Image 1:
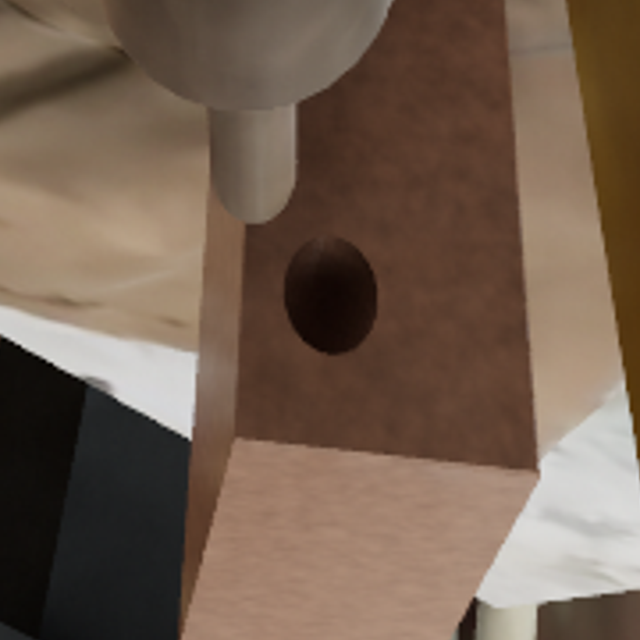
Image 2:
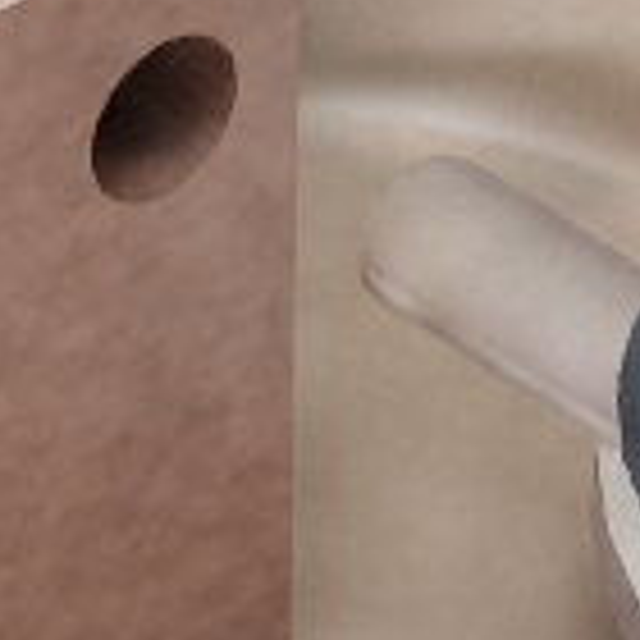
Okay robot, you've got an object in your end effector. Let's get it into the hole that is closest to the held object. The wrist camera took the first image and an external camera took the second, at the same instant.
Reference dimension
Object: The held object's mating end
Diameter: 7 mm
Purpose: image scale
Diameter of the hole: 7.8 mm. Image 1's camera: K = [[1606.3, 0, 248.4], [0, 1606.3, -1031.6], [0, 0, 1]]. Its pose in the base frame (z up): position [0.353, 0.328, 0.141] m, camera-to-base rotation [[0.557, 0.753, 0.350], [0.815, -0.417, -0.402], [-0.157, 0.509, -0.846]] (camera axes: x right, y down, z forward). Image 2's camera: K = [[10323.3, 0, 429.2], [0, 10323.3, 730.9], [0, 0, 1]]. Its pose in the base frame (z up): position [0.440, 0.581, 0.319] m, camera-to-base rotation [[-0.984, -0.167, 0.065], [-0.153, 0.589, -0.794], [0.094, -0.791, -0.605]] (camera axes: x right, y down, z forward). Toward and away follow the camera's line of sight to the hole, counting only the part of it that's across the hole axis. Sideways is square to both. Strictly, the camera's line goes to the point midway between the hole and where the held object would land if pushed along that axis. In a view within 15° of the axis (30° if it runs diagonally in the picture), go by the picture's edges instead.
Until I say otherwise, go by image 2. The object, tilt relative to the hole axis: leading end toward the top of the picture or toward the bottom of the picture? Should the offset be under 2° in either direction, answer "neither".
Down

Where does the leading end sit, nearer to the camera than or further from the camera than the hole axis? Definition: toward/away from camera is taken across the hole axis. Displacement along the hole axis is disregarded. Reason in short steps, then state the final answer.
Image 2: leading end at [413, 224], hole at [164, 119]
Image 1: leading end at [253, 175], hole at [330, 293]
Let g be the gap along the axis, d the offset away from image 2's camera, and s the offset downward in image 2
s ≈ -2.6 mm
In image 2 it looks 10.7 mm out along the axis: 0.79 g + 0.61 d = 10.7
In image 1 it looks -8.4 mm across the axis (right is positive): -0.86 d + 0.51 s = -8.4
Solving: g = 7.2 mm, d = 8.2 mm
Answer: Further

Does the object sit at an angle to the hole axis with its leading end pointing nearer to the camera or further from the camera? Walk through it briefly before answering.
If it were straight, the object would be seen about 54° from end-on
It's seen about 60° from end-on
Its back end leans 60 - 54 = 6° further from the camera, so its leading end points nearer to the camera
Answer: Nearer
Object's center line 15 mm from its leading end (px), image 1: [250, 76]
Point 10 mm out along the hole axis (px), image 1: [347, 240]
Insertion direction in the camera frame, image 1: [-0.10, 0.84, 0.53]
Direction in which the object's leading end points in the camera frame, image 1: [0.02, 0.87, 0.49]
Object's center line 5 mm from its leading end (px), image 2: [504, 281]
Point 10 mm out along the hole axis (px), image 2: [324, 238]
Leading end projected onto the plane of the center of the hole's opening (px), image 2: [300, 141]
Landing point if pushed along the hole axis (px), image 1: [245, 214]
